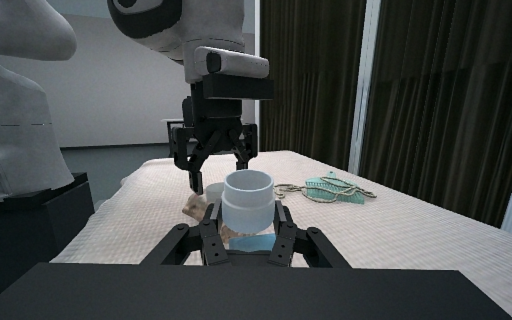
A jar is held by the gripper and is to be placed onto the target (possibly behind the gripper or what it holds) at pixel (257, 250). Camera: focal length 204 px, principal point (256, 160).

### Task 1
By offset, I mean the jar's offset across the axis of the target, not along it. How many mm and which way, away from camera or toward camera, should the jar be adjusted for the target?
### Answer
12 mm toward the camera.
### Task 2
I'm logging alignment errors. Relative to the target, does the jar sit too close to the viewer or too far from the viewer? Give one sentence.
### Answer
It sits too far from the viewer.
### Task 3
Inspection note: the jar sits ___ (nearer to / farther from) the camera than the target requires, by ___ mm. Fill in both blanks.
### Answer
Farther from, 12 mm
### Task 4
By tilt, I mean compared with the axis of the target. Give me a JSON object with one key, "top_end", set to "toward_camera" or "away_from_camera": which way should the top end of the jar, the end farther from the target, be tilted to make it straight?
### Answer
{"top_end": "away_from_camera"}
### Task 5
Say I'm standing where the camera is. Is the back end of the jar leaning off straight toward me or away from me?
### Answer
Toward
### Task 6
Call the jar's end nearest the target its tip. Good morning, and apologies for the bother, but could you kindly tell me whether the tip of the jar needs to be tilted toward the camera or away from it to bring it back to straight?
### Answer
Toward
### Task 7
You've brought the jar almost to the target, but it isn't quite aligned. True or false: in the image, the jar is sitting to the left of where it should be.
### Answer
True
